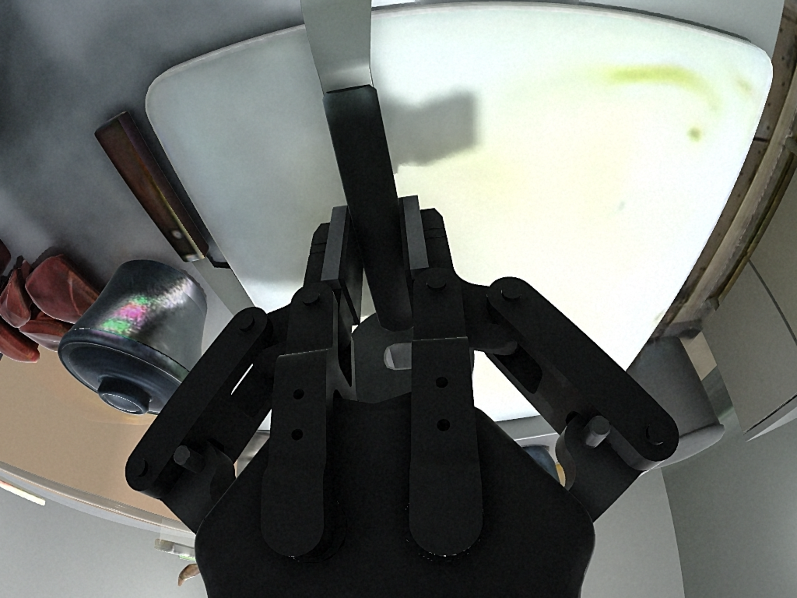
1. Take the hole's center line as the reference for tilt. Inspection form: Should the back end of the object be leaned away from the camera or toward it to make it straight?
The back end should be leaned 4° toward the camera.

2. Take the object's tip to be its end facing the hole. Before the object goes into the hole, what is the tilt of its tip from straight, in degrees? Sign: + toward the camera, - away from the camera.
+4°

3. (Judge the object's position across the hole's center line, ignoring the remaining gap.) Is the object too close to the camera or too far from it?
Too far
